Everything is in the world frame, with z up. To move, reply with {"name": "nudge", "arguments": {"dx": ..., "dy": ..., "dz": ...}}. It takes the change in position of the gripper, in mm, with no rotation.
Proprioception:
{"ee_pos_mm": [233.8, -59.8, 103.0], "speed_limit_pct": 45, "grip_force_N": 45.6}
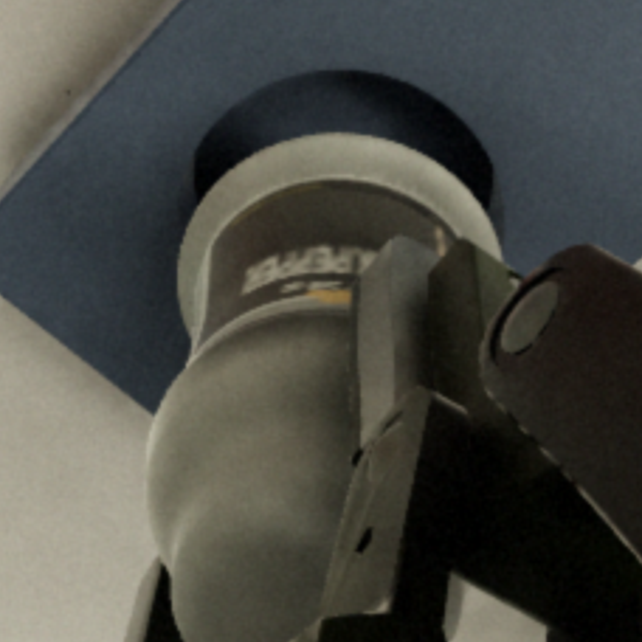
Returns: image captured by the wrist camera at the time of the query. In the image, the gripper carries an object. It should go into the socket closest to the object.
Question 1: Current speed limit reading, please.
45%
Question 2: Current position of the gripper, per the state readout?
[233.8, -59.8, 103.0]
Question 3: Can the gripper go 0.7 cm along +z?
{"name": "nudge", "arguments": {"dx": 0.0, "dy": 0.0, "dz": 7.0}}
